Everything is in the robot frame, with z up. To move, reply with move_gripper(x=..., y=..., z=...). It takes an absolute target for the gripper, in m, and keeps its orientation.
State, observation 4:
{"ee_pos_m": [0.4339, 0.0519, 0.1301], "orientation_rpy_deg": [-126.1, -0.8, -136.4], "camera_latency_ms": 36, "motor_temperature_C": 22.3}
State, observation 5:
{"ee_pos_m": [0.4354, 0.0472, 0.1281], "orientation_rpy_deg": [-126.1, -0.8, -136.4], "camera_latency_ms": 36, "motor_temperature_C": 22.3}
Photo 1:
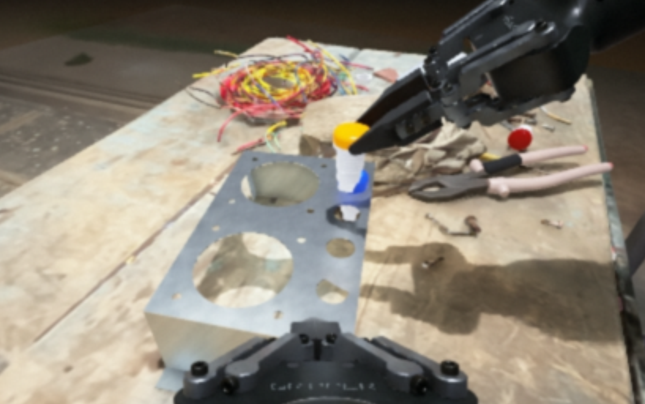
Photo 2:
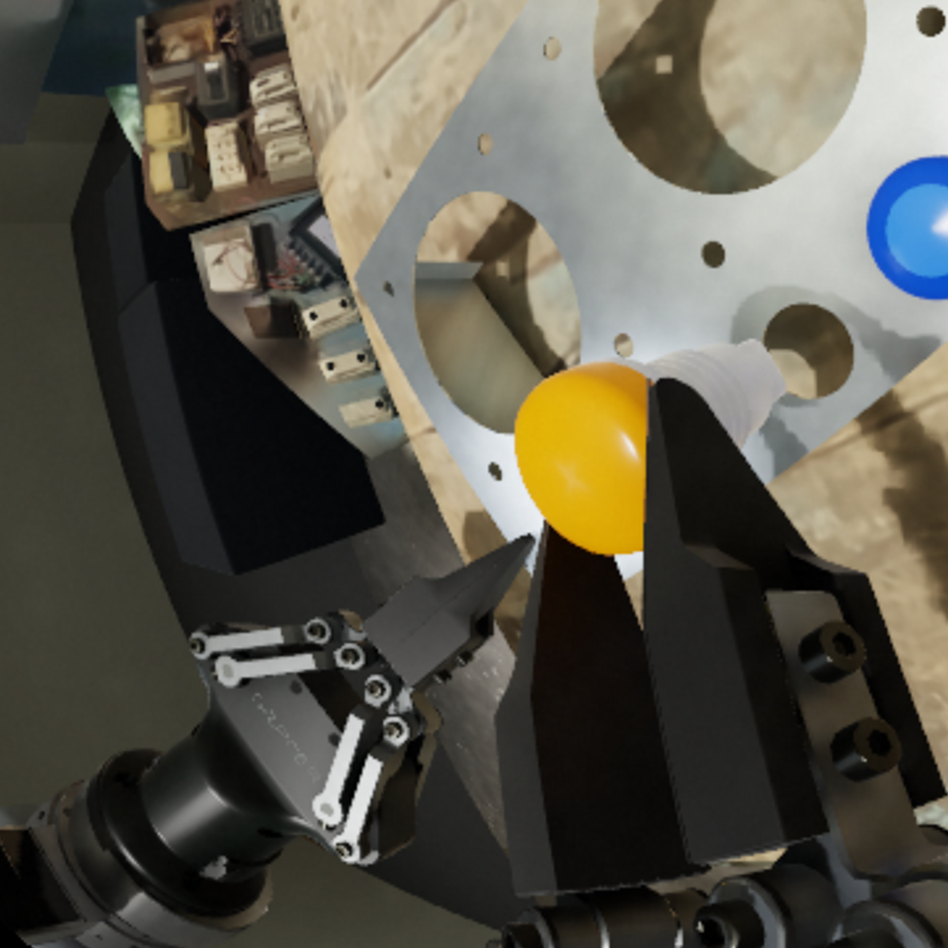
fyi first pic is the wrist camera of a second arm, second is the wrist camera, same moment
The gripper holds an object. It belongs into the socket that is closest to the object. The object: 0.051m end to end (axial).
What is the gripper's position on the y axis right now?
0.0472 m
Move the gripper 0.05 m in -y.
move_gripper(x=0.4354, y=-0.0028, z=0.1281)
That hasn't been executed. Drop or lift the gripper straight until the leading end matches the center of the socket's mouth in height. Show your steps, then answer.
Now at [0.4354, 0.0472, 0.1281]
Move by [0.0000, 0.0000, -0.0253]
x: 0.4354 + 0.0000 = 0.4354
y: 0.0472 + 0.0000 = 0.0472
z: 0.1281 - 0.0253 = 0.1028
So: move_gripper(x=0.4354, y=0.0472, z=0.1028)
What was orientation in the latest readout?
[-126.1, -0.8, -136.4]
